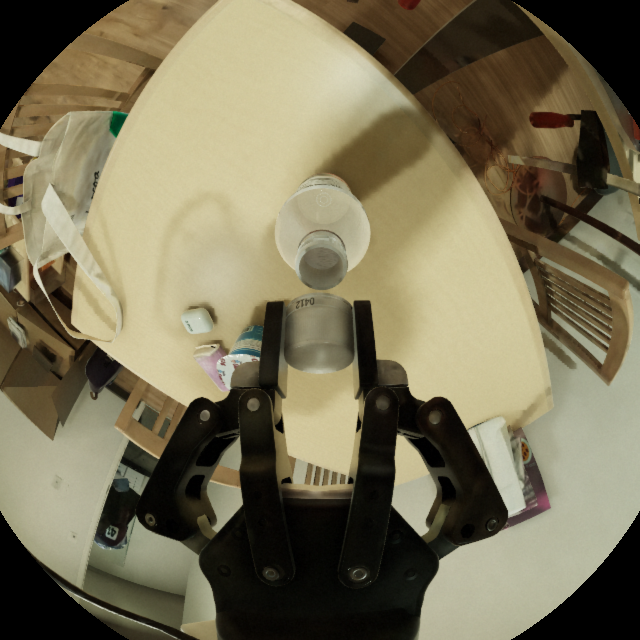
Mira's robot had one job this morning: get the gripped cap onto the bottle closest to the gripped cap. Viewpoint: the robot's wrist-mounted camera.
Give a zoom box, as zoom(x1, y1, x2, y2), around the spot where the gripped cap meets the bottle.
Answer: zoom(220, 160, 410, 350)
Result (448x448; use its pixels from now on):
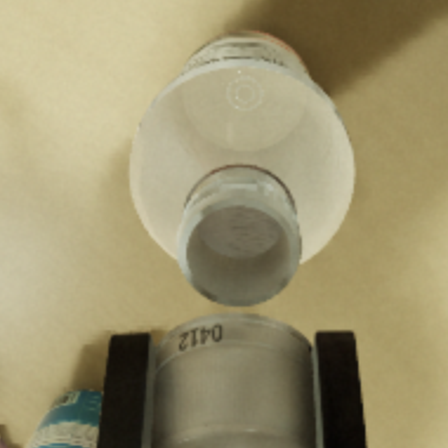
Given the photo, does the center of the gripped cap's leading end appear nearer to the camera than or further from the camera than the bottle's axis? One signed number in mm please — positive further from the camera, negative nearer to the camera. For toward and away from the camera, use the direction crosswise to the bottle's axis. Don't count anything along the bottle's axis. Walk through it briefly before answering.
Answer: Leading end at (234, 365), bottle at (238, 254)
Gap along the axis ≈ 17.5 mm
Pushed straight on, it lands at (236, 319)
Its miss has a component of 64.4 px further from the camera
Scale that way ≈ 4.12 px/mm
Offset = 64.4 / 4.12 = 15.6 mm
So: 15.6
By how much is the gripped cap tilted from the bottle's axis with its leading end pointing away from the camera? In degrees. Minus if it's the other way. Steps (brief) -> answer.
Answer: If it were straight, the gripped cap would be seen about 35° from end-on
It's seen about 54° from end-on
Its rear end leans 54 - 35 = 19° further from the camera, so its leading end points nearer to the camera
So: -19
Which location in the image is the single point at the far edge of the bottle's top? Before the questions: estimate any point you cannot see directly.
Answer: (236, 307)
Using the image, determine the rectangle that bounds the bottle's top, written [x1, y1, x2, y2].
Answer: [178, 198, 299, 307]
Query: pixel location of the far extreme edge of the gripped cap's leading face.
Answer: (232, 409)
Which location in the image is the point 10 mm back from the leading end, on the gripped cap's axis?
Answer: (234, 408)
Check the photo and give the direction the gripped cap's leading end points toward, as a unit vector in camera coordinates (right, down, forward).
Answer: [0.00, -0.82, 0.57]
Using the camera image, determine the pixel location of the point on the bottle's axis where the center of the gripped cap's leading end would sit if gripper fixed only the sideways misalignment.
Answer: (237, 295)
